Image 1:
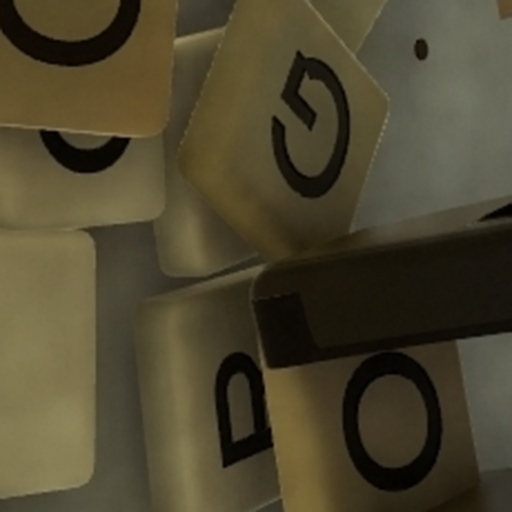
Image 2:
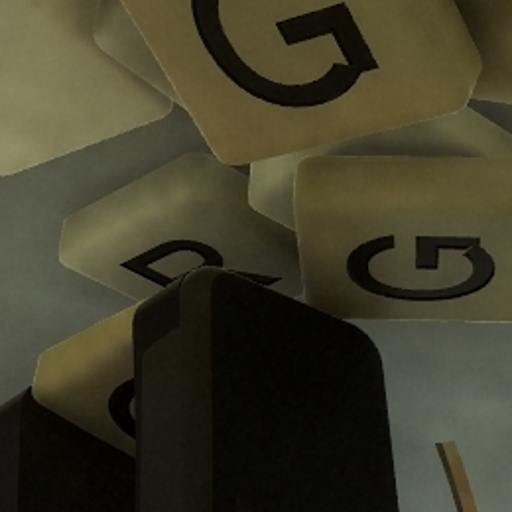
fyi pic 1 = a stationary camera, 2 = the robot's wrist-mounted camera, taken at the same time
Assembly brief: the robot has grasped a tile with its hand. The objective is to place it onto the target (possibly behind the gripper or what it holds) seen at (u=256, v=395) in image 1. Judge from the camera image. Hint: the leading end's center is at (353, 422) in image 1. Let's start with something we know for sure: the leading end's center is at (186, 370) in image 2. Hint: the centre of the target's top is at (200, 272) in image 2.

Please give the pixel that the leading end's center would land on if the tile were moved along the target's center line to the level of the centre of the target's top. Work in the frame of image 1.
(271, 418)
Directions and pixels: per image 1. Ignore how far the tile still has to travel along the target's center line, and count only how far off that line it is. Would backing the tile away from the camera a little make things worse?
Yes
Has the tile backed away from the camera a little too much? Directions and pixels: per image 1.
Yes
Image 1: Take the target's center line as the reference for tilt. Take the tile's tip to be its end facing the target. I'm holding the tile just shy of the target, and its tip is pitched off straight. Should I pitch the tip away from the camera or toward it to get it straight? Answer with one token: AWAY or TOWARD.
TOWARD
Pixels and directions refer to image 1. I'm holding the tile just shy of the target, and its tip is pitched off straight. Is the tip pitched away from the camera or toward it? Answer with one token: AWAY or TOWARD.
AWAY
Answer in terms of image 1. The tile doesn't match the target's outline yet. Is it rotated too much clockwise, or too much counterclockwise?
It's rotated too much clockwise.
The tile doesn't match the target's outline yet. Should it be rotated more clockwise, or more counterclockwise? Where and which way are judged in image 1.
It should be rotated more counterclockwise.
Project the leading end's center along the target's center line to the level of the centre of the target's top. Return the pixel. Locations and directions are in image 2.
(196, 287)
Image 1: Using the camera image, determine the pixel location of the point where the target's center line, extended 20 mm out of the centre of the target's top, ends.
(468, 403)
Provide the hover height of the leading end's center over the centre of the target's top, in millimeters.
8 mm
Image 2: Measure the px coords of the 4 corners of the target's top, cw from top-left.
(47, 263), (193, 190), (353, 281), (206, 340)
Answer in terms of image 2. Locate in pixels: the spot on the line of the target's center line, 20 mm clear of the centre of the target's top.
(175, 493)
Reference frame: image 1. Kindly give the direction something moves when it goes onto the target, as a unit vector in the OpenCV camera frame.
[-0.84, 0.06, 0.54]
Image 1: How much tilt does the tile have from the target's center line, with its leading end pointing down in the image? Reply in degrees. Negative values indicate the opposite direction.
+6
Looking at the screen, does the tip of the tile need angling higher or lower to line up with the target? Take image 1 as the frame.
Higher
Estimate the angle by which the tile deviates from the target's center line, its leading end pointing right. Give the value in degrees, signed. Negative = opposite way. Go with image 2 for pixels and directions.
+1
